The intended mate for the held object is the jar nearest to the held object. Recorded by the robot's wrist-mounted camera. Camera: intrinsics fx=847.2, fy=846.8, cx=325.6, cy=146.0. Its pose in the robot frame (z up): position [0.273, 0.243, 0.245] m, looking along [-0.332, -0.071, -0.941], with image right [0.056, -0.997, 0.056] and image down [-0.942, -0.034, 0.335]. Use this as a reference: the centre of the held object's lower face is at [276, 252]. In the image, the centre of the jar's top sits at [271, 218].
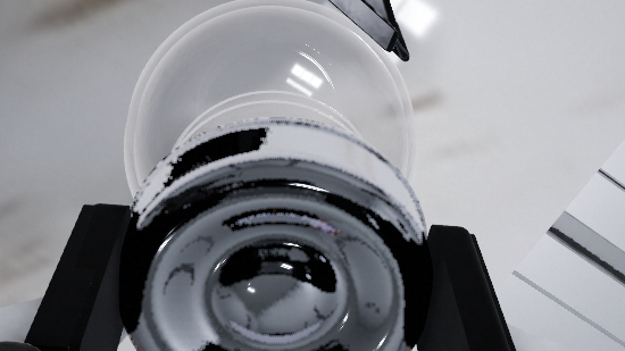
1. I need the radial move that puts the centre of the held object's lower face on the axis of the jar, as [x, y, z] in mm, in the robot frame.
[-7.8, 0.8, 0.0]

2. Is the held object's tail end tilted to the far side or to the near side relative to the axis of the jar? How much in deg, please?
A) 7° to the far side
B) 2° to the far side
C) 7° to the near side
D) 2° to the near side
A

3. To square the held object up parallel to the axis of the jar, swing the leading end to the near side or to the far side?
far side

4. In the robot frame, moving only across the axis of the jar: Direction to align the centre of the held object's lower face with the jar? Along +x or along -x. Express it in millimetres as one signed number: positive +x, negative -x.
-7.8

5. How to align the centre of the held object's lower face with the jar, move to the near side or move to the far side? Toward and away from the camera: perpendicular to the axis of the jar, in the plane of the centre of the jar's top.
far side

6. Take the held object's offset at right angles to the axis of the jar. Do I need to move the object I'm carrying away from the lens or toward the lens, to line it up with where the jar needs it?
I need to move it away from the lens.

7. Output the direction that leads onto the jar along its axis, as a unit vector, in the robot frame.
[0.00, 0.00, -1.00]

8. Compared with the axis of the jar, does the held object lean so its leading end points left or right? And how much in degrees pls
0°

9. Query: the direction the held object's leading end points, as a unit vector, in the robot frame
[0.13, 0.00, -0.99]
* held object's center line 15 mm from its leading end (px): [276, 305]
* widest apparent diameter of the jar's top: 224 px
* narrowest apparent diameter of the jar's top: 201 px
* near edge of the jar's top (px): [272, 110]
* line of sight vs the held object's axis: 34°
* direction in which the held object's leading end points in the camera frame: [-0.05, -0.45, 0.89]
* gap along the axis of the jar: 31.6 mm
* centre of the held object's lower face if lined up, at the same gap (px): [270, 292]
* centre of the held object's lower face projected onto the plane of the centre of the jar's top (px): [276, 184]
